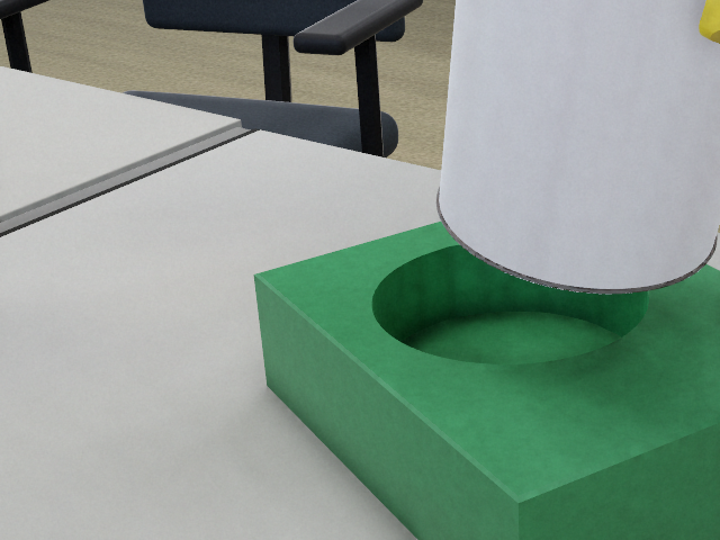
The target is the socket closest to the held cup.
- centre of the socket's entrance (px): (508, 295)
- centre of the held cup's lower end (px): (574, 218)
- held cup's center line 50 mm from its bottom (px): (604, 58)
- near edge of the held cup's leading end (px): (575, 296)
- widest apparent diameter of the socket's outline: 276 px
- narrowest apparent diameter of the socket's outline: 124 px
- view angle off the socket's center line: 63.3°
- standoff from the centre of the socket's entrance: 30.5 mm
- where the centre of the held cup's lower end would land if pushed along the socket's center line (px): (574, 313)
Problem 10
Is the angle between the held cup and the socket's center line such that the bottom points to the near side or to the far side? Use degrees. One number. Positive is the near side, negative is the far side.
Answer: -7.4
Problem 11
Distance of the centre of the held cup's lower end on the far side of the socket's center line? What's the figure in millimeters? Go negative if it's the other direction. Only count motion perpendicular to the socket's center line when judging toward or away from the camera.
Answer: -12.0
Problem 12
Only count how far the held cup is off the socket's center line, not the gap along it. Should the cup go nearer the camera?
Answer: No
